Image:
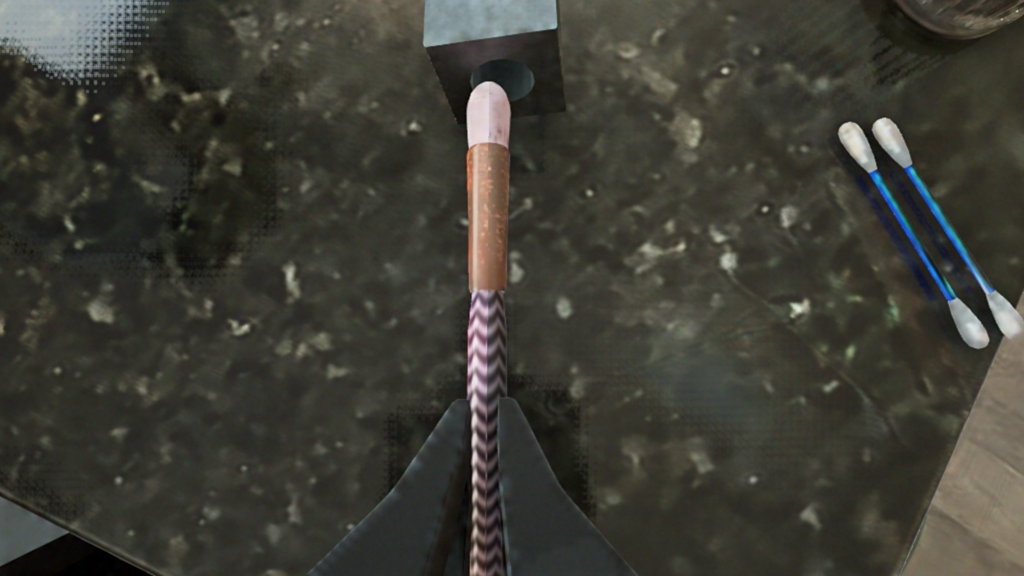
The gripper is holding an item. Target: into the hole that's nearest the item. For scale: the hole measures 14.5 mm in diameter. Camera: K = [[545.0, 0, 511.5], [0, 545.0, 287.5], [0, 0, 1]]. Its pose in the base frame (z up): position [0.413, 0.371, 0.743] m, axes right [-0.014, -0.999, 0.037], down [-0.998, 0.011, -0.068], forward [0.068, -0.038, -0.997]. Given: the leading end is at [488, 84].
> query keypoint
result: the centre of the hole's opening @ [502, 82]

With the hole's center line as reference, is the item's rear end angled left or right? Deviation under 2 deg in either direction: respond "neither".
neither
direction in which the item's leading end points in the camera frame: [0.00, -0.99, 0.16]

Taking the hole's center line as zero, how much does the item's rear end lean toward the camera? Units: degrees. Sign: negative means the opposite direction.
-10
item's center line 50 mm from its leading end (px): [487, 308]
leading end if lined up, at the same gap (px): [502, 94]
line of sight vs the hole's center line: 50 deg

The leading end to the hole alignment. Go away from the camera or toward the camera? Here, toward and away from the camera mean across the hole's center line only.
away

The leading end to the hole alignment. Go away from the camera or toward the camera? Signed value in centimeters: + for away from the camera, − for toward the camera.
0.4

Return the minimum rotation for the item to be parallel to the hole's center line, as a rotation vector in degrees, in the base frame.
[0, 10, 1]
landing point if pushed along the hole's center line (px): [488, 70]
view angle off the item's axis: 60 deg

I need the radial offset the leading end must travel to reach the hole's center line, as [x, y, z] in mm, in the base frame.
[-0.9, -3.1, -3.5]
